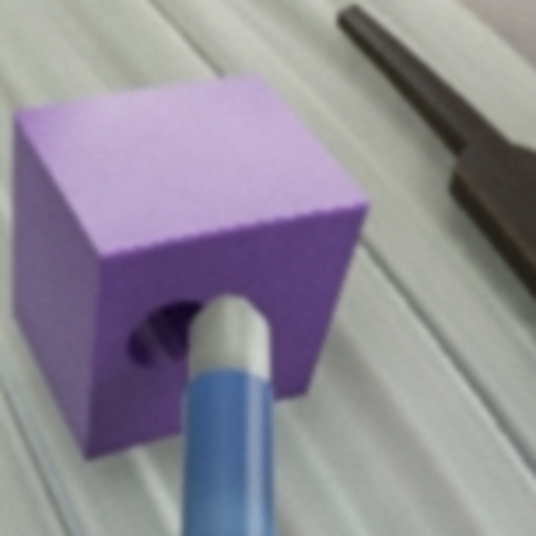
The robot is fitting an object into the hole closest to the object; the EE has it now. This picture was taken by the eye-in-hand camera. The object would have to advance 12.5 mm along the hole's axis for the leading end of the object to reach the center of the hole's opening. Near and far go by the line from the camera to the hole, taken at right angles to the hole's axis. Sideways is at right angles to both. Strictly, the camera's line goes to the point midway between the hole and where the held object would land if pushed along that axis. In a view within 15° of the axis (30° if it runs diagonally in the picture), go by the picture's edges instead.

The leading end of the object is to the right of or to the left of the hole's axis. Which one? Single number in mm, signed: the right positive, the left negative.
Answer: 8.2
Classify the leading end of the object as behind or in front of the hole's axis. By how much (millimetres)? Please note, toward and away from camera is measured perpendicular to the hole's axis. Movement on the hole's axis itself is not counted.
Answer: in front, 15.0 mm
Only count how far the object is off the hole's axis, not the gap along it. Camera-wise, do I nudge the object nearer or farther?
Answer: farther
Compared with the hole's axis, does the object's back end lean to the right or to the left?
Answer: left
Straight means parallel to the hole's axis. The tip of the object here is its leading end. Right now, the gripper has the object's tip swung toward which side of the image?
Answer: Right
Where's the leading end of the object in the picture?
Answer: [229, 308]
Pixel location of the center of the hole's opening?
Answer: [169, 334]
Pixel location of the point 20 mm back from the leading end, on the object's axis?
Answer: [228, 455]
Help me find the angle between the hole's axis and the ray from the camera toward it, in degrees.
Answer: 53°
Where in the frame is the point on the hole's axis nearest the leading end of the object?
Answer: [209, 400]
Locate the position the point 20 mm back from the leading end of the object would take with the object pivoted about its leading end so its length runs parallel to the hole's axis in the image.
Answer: [310, 433]
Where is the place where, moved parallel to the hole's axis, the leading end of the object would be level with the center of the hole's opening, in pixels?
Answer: [184, 242]
